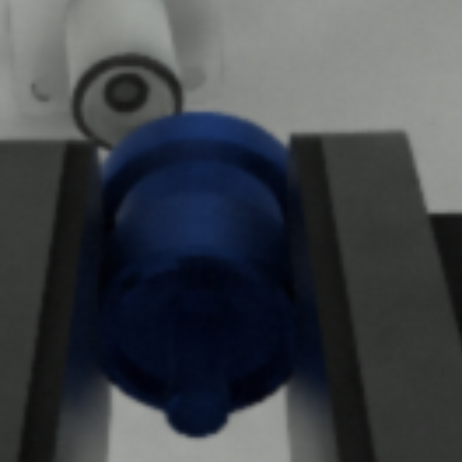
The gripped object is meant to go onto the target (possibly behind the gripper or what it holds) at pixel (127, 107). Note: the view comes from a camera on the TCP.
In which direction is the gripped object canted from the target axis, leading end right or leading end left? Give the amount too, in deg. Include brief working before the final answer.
Leading end at [199, 198]
20 mm back along its center line: [201, 391]
If it were straight, that would be at [235, 381]
The difference has a component of 34.6 px left
At about 17.23 px/mm, that's 34.6 / 17.23 = 2.0 mm
Its back end leans asin(2.0 / 20) = 6° that way, so its leading end points right
=> right, 6 degrees
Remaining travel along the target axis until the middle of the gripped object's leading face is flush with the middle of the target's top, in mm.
12.9 mm
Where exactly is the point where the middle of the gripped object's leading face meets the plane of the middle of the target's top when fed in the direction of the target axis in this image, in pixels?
[181, 106]
